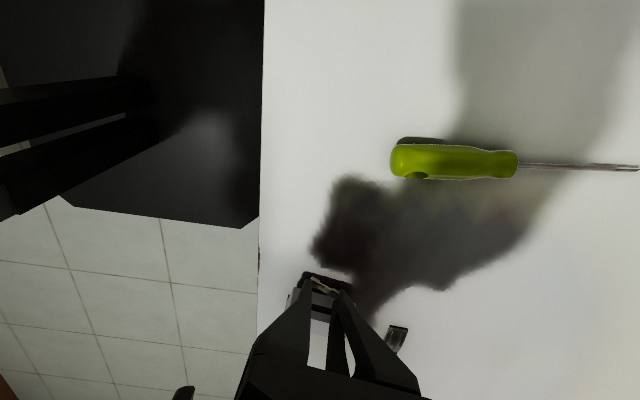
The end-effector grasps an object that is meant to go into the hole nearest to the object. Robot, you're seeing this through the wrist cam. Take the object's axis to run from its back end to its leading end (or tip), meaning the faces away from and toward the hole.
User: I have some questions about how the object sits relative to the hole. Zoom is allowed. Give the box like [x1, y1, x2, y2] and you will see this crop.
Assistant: [260, 260, 360, 360]
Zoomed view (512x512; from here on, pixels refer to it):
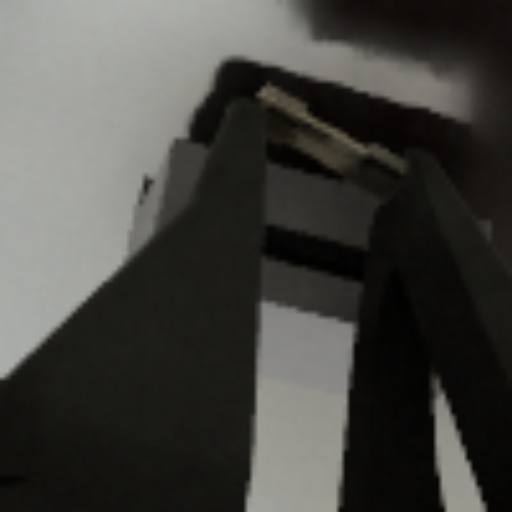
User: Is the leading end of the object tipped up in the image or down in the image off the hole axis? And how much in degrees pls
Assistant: Up, 6°
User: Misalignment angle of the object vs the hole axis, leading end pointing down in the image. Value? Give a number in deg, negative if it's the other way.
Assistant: -6
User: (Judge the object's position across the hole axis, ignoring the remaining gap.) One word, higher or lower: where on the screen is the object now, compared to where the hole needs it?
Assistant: higher
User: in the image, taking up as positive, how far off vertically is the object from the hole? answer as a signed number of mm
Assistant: +3.8 mm
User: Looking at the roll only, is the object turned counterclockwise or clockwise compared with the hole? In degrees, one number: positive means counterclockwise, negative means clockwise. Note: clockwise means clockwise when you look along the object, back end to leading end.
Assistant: -14
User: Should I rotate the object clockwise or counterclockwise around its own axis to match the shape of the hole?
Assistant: Counterclockwise
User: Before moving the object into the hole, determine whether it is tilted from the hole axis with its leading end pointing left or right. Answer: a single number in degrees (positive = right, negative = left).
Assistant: 0
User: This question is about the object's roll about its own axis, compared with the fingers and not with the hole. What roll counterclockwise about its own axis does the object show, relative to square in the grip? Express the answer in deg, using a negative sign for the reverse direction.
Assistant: -13
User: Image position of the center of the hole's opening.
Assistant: (302, 249)
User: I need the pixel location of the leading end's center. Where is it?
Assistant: (314, 158)
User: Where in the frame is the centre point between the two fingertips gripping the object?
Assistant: (317, 160)
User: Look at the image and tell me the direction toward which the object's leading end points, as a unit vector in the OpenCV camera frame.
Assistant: [-0.27, 0.56, 0.78]
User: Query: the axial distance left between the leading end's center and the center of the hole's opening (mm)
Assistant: 20.8 mm
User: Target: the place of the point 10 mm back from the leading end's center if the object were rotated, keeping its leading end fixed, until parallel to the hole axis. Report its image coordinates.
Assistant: (336, 125)
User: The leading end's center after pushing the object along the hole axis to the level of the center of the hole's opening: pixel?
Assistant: (273, 219)
